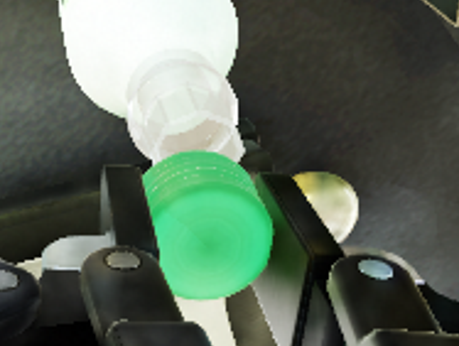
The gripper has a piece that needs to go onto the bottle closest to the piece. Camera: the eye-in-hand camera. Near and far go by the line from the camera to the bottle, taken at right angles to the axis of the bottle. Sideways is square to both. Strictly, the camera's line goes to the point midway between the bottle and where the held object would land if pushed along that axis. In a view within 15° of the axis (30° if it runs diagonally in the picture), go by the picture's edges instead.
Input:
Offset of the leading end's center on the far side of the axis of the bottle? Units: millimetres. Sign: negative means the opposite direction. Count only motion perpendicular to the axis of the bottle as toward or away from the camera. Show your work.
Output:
Leading end at [191, 204], bottle at [197, 152]
Gap along the axis ≈ 11.8 mm
Pushed straight on, it lands at [181, 175]
Its miss has a component of 16.0 px farther from the camera
Scale that way ≈ 3.99 px/mm
Offset = 16.0 / 3.99 = 4.0 mm
Final answer: 4.0
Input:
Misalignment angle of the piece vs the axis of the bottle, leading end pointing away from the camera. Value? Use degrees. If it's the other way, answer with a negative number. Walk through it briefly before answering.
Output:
If it were straight, the piece would be seen about 34° from end-on
It's seen about 27° from end-on
Its tail end leans 34 - 27 = 7° closer to the camera, so its leading end points farther from the camera
Final answer: 7
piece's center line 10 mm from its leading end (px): [200, 226]
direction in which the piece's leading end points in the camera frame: [0.00, -0.41, 0.91]
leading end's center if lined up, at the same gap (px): [208, 180]
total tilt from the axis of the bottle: 7°
